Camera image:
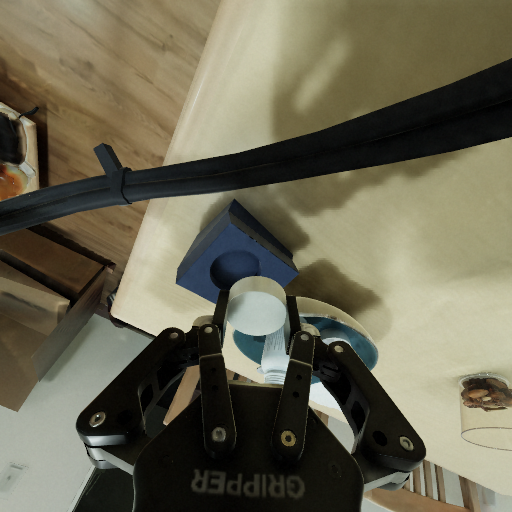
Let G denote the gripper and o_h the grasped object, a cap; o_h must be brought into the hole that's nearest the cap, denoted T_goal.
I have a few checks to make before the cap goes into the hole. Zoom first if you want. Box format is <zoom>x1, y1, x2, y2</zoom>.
<zoom>160, 200, 310, 350</zoom>
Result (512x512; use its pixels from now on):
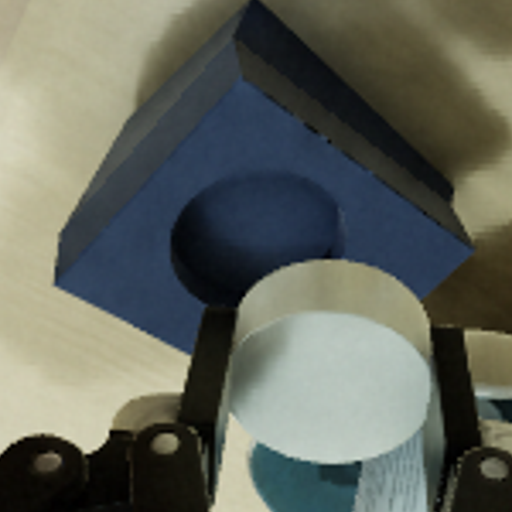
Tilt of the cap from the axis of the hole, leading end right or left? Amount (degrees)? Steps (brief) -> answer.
Leading end at [331, 338]
10 mm back along its center line: [329, 370]
If it were straight, that would be at [340, 369]
The difference has a component of 10.3 px left
At about 4.7 px/mm, that's 10.3 / 4.7 = 2.2 mm
Its tail end leans asin(2.2 / 10) = 13° that way, so its leading end points right
Answer: right, 13 deg
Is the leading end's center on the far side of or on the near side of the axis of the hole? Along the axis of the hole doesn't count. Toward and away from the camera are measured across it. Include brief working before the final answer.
Leading end at [331, 338], hole at [259, 245]
Gap along the axis ≈ 35.7 mm
Pushed straight in, it lands at [305, 243]
Its miss has a component of 8.8 px to the far side
Scale that way ≈ 3.12 px/mm
Offset = 8.8 / 3.12 = 2.8 mm
Answer: far side
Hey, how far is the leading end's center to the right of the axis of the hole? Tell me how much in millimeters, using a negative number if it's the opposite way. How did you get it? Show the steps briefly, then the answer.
Leading end at [331, 338], hole at [259, 245]
Gap along the axis ≈ 35.7 mm
Pushed straight in, it lands at [305, 243]
Its miss has a component of 44.7 px right
Scale that way ≈ 3.91 px/mm
Offset = 44.7 / 3.91 = 11.4 mm
Answer: 11.4
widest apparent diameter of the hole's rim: 179 px
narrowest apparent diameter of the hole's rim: 142 px
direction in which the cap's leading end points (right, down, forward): [0.04, -0.54, 0.84]
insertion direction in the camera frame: [-0.18, -0.54, 0.82]
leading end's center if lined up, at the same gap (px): [278, 341]
